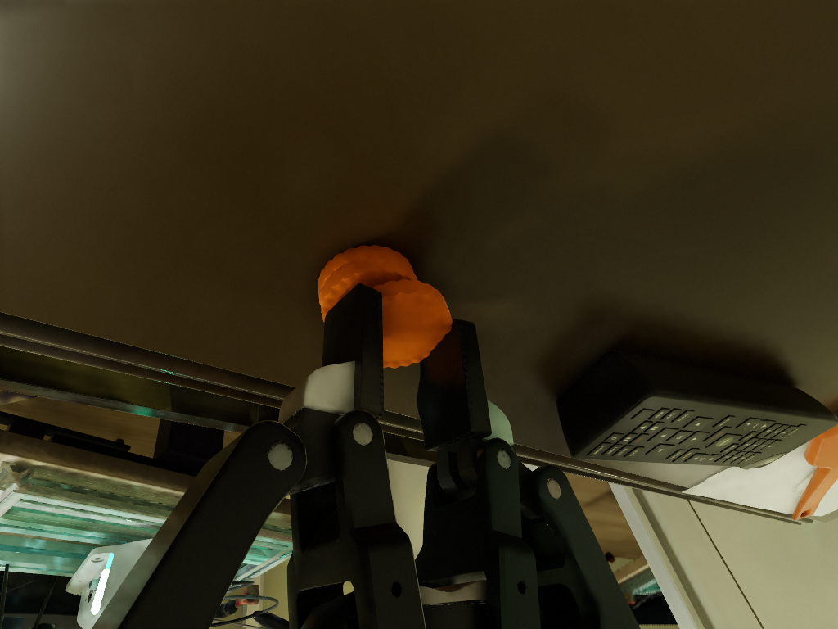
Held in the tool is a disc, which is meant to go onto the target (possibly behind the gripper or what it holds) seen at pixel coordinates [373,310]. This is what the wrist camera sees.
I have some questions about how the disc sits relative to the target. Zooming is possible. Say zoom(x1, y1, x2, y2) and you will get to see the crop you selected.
zoom(270, 190, 530, 450)
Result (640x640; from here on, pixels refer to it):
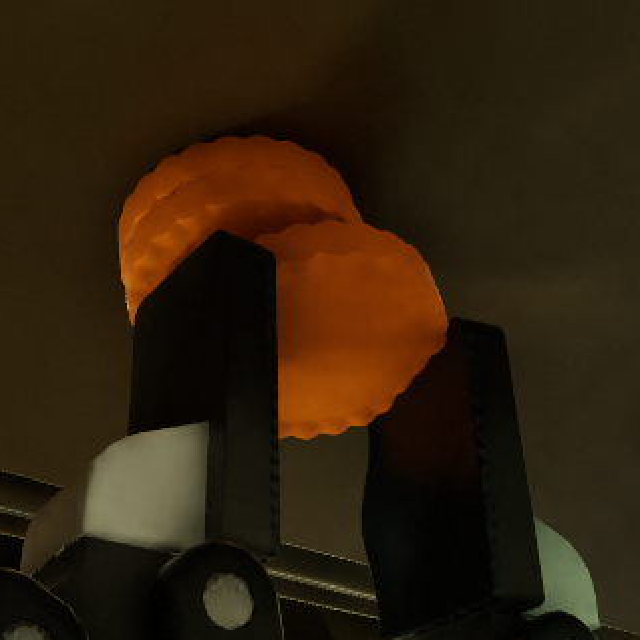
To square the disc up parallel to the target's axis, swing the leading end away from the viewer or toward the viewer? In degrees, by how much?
2 degrees toward
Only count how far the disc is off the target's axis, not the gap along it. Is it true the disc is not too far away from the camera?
No
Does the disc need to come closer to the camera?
Yes.
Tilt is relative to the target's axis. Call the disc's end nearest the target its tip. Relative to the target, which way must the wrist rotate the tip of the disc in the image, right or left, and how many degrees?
Right, 2 degrees
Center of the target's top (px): x=254, y=295
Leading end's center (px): x=312, y=316
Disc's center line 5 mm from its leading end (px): x=319, y=344
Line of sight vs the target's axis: 46 degrees
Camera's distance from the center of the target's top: 15.3 cm
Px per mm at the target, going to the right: 7.9
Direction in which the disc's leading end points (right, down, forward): [-0.22, -0.68, 0.70]
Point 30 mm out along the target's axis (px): x=290, y=488
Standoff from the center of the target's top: 3.8 mm
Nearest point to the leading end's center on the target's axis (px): x=258, y=317
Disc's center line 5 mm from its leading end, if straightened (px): x=318, y=346
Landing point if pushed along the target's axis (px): x=307, y=295
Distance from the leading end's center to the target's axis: 6.9 mm
